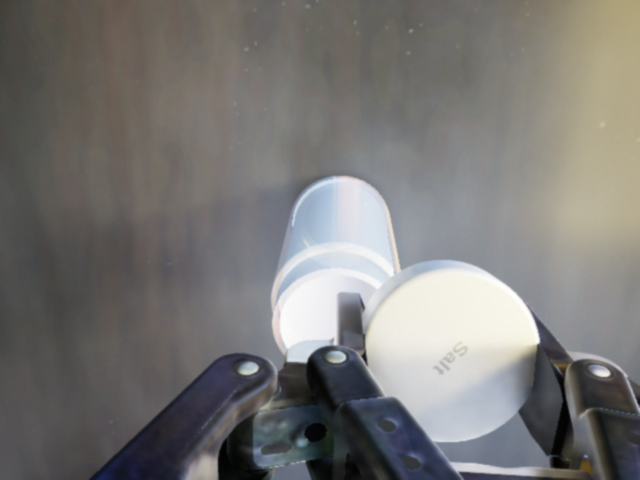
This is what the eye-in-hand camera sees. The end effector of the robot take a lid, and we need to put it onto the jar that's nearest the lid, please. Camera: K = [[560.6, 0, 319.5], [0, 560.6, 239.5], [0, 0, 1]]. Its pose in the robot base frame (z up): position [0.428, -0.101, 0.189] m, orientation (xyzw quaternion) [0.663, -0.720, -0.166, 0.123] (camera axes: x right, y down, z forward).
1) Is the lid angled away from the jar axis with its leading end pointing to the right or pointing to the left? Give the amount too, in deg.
Left, 4°
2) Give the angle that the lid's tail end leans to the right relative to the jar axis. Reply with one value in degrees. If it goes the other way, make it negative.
4
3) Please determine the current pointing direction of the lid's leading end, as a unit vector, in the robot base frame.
[-0.27, 0.06, -0.96]
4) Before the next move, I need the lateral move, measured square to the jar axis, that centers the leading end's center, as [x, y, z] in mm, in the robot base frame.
[-4.1, 28.0, 0.0]
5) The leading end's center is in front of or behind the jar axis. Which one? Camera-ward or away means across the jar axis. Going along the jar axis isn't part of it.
In front
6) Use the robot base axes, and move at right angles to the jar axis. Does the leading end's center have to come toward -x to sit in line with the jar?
Yes
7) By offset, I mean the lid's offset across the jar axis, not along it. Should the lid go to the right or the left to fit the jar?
It should go to the left.
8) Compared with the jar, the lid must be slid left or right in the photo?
Left
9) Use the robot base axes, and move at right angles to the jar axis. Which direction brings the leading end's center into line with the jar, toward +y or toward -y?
+y
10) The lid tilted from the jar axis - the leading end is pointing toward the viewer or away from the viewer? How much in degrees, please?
Away, 16°
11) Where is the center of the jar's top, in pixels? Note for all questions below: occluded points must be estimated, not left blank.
(337,307)
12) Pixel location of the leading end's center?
(439,341)
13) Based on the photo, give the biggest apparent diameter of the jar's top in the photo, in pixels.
131 px
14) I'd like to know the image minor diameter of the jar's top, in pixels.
113 px
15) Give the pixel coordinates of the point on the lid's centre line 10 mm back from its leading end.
(448,354)
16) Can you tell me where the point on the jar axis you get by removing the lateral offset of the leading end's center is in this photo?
(336,359)
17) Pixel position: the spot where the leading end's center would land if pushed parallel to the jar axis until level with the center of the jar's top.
(426,290)
